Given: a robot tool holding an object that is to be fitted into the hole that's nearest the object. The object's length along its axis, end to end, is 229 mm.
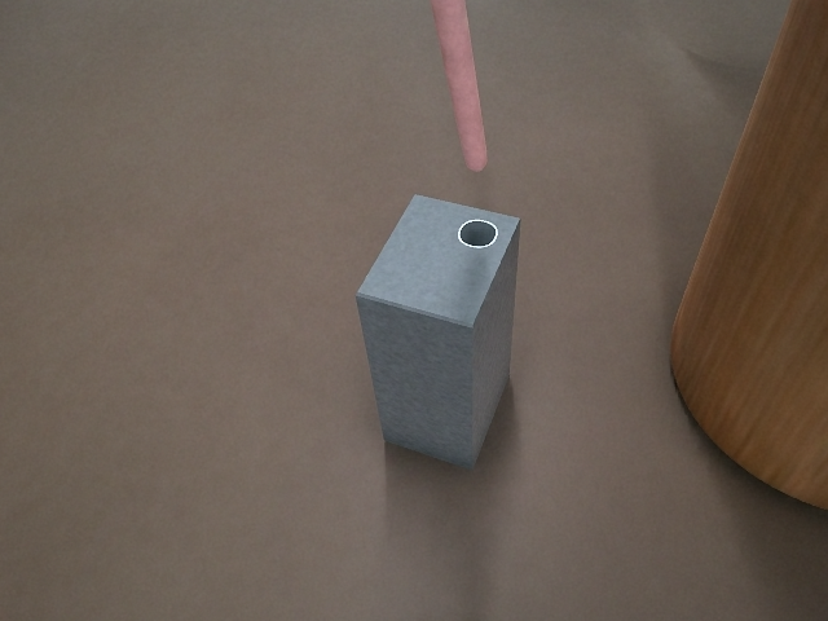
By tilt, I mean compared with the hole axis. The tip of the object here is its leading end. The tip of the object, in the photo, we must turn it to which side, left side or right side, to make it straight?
left

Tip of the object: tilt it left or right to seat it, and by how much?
Left by 7.7°

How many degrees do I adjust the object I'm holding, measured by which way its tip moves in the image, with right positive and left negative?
-7.7°

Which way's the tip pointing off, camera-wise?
Away from the camera.

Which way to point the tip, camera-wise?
Toward the camera.

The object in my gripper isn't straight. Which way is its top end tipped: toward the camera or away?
Toward the camera.
